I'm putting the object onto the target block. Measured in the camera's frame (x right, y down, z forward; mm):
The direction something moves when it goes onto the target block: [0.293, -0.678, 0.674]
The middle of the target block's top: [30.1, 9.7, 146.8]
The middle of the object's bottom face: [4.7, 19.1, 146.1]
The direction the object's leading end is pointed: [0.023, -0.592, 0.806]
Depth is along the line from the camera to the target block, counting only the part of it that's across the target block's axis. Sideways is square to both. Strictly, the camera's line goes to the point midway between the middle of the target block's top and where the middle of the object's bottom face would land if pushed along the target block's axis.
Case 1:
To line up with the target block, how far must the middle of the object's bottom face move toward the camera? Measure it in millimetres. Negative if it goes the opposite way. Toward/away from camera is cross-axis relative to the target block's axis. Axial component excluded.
+8.1

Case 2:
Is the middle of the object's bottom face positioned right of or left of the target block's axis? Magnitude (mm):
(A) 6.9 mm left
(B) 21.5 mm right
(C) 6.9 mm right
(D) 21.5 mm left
D

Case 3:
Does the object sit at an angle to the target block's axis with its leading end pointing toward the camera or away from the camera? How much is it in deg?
Away, 11°

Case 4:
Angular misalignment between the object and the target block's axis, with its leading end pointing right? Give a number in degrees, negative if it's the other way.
-15
